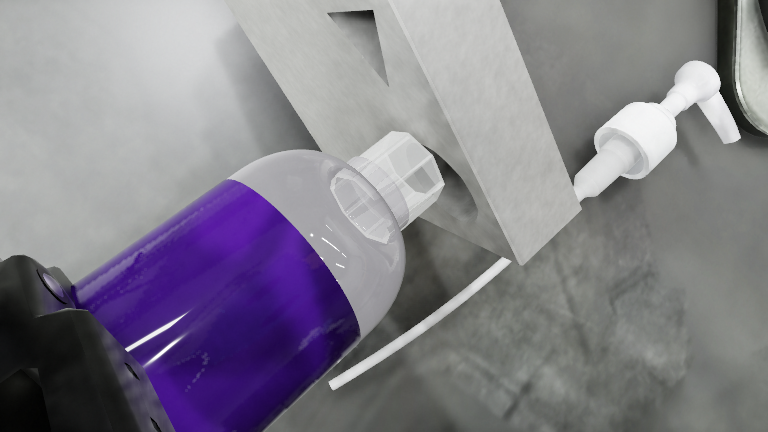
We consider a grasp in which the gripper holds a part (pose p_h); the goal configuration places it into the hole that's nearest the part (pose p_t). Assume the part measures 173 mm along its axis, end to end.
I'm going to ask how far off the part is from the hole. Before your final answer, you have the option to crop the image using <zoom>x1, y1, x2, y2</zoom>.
<zoom>190, 0, 600, 410</zoom>
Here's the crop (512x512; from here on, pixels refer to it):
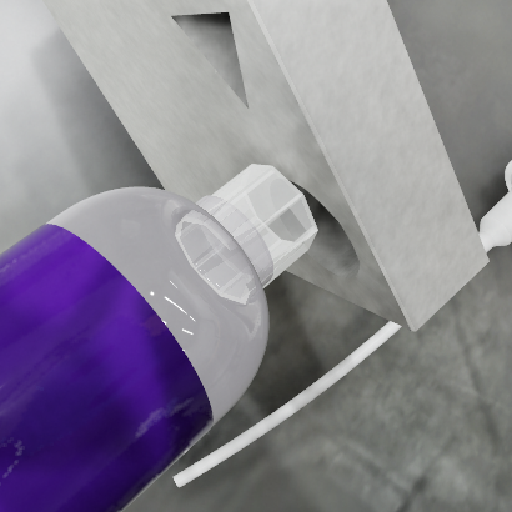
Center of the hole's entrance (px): (313, 229)
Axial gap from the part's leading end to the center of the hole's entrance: 3.0 mm
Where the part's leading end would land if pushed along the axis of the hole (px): (288, 198)

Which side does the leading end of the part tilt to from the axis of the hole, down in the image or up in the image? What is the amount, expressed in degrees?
0°

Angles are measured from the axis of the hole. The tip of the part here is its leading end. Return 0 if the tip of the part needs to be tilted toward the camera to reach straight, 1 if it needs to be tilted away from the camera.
0

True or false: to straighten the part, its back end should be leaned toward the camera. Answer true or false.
false
